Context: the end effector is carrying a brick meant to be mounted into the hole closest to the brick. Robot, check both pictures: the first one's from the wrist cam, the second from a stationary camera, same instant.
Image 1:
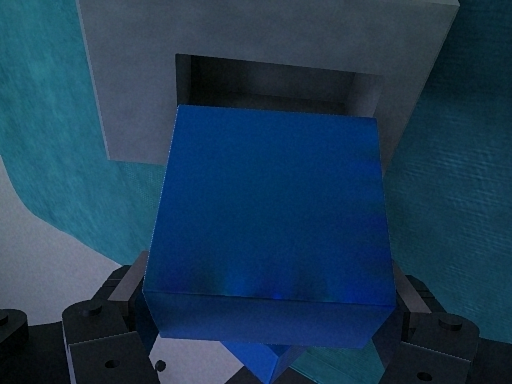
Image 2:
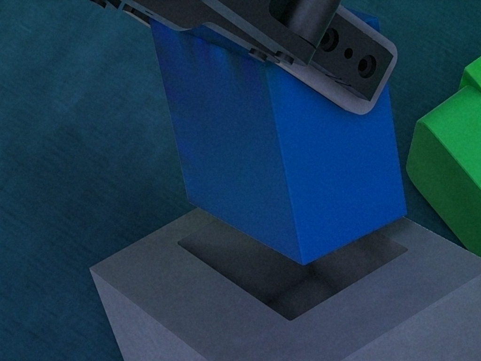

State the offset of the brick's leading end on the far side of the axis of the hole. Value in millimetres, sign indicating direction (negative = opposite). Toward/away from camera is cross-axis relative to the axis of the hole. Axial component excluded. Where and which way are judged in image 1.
6.1
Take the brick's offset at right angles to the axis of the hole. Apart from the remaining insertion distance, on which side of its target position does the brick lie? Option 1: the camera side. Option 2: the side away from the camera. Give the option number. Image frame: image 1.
2
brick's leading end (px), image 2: x=294, y=208
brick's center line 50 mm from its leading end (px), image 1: x=269, y=281
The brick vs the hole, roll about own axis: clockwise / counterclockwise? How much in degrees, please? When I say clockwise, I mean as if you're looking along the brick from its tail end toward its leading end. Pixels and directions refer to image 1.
counterclockwise, 2°
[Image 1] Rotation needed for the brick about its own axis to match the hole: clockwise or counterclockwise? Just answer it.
clockwise
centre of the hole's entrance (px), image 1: x=274, y=115
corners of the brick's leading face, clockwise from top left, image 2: x=187, y=202, x=286, y=157, x=408, y=215, x=303, y=266
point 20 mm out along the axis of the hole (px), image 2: x=270, y=191
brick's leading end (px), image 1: x=273, y=147
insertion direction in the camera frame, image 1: [0.04, -0.77, 0.64]
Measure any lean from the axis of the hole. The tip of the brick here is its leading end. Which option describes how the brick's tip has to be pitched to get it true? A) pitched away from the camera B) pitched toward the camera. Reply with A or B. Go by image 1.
A
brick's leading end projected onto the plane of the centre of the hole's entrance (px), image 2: x=302, y=236
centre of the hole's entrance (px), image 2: x=287, y=246
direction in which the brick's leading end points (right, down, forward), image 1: [0.04, -0.83, 0.55]
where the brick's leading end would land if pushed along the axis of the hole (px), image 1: x=274, y=128
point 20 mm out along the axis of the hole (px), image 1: x=273, y=156
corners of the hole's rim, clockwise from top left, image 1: x=175, y=53, x=387, y=75, x=354, y=166, x=178, y=149
